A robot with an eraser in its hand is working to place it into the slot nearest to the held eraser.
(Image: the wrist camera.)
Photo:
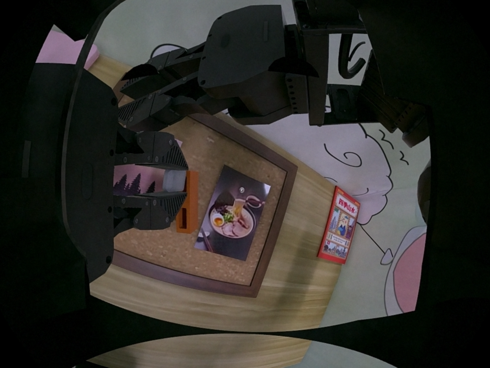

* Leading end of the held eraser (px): [181, 180]
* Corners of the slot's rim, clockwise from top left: [178, 176], [186, 176], [186, 198], [178, 197]
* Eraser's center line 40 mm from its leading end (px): [167, 180]
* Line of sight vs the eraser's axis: 23 degrees

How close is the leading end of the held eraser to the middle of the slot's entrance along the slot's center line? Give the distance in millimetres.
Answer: Can't tell exactly from this far: probably 0 to 6 mm. A closer look would help.
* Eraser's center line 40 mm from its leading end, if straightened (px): [167, 180]
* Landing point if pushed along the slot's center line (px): [182, 180]

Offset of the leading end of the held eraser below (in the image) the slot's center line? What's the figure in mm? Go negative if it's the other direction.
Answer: -8.8

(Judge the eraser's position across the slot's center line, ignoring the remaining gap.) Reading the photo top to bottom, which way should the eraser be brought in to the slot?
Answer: Toward the bottom

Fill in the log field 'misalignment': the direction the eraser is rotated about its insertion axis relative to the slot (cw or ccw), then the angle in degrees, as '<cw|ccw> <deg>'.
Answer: cw 8

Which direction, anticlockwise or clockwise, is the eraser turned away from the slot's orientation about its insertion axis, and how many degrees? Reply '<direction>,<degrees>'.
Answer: clockwise,8

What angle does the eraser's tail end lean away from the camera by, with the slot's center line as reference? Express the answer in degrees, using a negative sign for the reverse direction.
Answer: -1

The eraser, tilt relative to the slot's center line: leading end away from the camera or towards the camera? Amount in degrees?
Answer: Away, 1 degree

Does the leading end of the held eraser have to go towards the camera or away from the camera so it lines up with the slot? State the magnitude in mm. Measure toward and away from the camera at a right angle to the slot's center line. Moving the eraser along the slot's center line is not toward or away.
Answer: 0.0 mm

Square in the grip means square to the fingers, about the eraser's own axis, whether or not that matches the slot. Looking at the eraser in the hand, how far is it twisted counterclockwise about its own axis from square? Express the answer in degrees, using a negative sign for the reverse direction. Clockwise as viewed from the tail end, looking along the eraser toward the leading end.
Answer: -7

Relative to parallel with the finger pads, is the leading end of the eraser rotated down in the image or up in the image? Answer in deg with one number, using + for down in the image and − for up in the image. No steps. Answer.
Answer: -2
